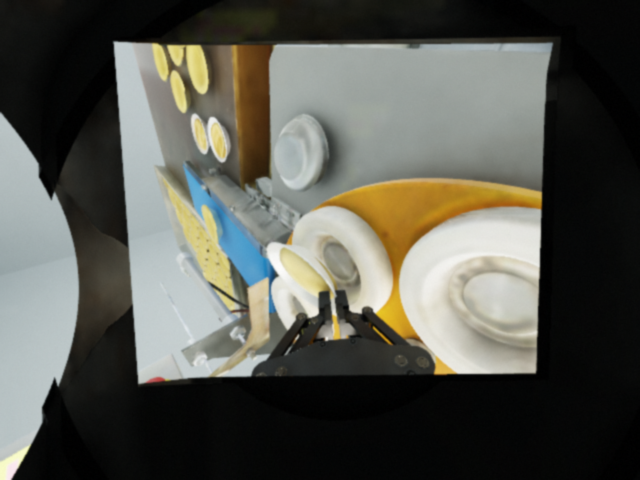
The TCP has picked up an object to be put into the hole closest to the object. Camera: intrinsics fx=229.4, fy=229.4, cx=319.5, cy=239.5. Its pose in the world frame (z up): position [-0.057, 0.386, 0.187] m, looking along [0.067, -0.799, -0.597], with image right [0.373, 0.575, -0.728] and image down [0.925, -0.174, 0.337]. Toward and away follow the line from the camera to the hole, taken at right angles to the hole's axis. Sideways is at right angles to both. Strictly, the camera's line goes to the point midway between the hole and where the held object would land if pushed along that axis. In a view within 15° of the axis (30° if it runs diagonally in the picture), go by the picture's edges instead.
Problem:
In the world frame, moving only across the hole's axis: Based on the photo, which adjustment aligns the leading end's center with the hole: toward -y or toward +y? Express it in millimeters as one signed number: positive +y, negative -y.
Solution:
2.6

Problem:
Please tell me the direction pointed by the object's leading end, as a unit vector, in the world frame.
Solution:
[-0.31, 0.07, -0.95]

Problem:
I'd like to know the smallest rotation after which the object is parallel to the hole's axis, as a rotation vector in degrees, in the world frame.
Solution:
[-4, -18, 0]

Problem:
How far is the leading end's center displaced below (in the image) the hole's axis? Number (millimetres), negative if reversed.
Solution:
-9.6

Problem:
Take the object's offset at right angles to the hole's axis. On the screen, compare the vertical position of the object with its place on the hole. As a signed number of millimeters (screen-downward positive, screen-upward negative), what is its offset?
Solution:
-9.6 mm

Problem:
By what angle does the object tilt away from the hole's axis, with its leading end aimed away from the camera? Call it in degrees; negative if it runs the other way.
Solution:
-8

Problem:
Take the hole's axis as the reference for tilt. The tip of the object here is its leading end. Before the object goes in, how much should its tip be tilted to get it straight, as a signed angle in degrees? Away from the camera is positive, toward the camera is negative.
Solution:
+8°

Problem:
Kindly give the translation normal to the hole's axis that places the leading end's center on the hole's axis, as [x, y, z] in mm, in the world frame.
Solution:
[9.3, 2.6, 0.0]
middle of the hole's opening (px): (328,269)
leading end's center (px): (311,266)
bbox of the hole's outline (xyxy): [302, 231, 360, 306]
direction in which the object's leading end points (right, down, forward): [0.61, -0.62, 0.49]
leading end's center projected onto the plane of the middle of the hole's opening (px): (322,260)
